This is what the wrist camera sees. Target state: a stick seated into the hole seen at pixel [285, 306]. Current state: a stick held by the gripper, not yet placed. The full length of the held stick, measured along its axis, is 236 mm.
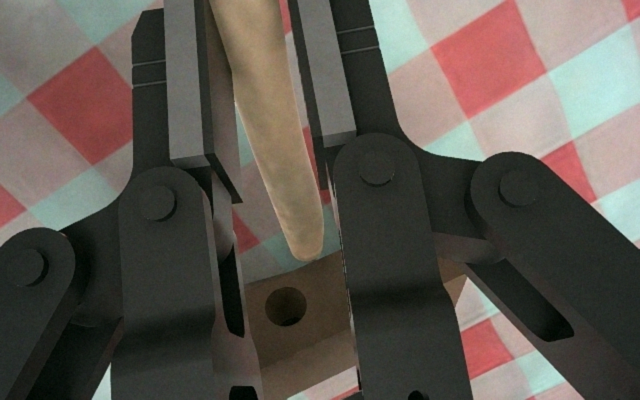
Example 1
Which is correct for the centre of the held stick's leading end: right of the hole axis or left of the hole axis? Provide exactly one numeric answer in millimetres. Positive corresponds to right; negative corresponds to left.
13.2
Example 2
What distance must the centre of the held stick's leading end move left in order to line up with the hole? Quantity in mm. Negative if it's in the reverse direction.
13.2
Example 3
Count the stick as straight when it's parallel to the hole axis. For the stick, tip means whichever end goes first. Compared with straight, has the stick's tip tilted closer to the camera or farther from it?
Farther from the camera.
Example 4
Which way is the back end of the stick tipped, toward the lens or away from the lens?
Toward the lens
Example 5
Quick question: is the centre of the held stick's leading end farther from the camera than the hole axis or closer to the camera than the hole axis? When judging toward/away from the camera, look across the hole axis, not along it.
farther
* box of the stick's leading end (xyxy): [290, 231, 323, 261]
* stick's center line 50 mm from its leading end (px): (292, 181)
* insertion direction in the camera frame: [0.07, 0.54, 0.84]
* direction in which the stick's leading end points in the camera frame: [0.06, 0.47, 0.88]
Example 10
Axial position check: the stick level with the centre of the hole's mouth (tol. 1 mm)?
no
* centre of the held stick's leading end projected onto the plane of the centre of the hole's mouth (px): (309, 259)
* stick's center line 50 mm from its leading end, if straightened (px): (292, 170)
